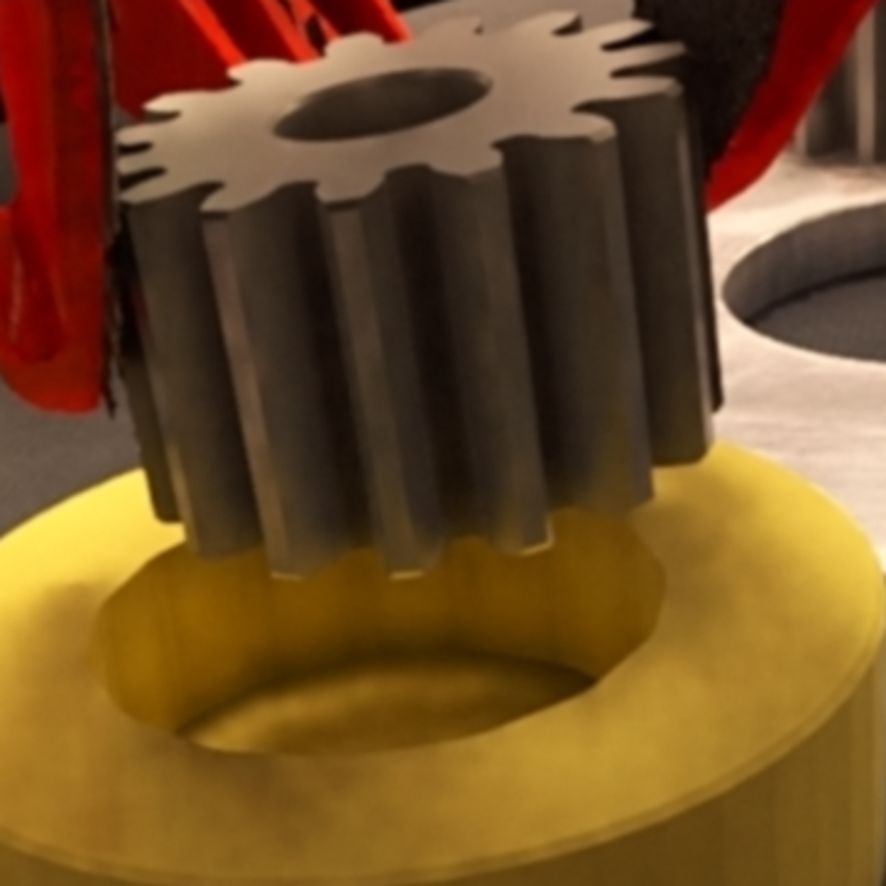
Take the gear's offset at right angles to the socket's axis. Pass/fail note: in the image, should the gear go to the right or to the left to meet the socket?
To the left
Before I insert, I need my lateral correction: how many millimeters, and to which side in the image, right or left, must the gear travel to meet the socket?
6 mm, left
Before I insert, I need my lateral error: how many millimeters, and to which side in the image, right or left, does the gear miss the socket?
6 mm, right
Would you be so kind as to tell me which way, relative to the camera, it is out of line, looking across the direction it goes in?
Away from the camera
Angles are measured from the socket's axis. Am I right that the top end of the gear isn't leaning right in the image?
Yes
